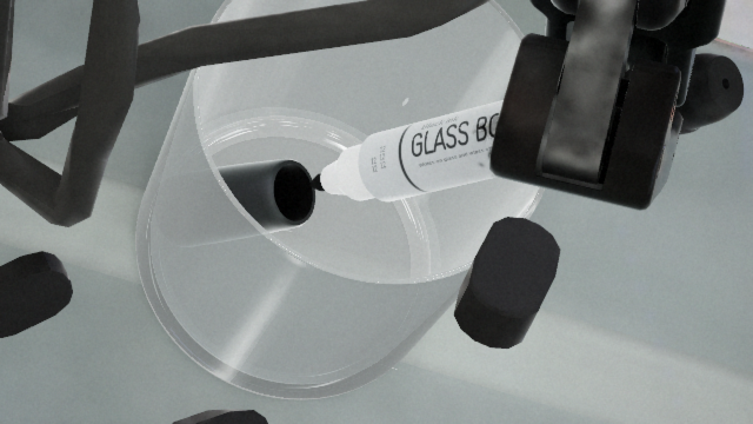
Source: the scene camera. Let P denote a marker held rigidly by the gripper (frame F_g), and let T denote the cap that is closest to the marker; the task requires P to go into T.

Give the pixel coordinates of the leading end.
[312, 184]

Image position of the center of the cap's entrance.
[293, 192]

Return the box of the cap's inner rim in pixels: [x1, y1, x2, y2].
[273, 164, 312, 221]

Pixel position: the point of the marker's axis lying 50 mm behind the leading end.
[465, 147]

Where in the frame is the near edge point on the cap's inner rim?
[274, 195]

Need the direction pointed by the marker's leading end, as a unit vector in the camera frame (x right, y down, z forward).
[-0.68, 0.15, 0.71]

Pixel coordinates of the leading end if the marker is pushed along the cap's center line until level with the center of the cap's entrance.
[289, 188]

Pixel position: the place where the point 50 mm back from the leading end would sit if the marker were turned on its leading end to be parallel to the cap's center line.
[481, 157]

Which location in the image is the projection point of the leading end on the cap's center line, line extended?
[316, 188]

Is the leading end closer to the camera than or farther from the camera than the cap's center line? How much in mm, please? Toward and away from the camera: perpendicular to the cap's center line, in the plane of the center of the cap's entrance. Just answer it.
Closer, 1.2 mm

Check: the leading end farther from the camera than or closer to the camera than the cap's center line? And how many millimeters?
Closer, 1.2 mm

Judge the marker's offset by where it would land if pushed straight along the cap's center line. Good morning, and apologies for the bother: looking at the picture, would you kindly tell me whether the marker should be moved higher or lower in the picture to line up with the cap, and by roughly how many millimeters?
Lower, by 1.1 mm

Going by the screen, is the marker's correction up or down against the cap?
The correction is down on the screen.

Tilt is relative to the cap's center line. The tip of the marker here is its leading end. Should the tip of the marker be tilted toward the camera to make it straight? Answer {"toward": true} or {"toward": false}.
{"toward": true}

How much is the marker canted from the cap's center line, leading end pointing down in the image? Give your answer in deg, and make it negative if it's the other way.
3

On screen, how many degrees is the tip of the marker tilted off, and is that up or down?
3°, down

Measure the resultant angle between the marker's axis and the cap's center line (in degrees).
6 deg
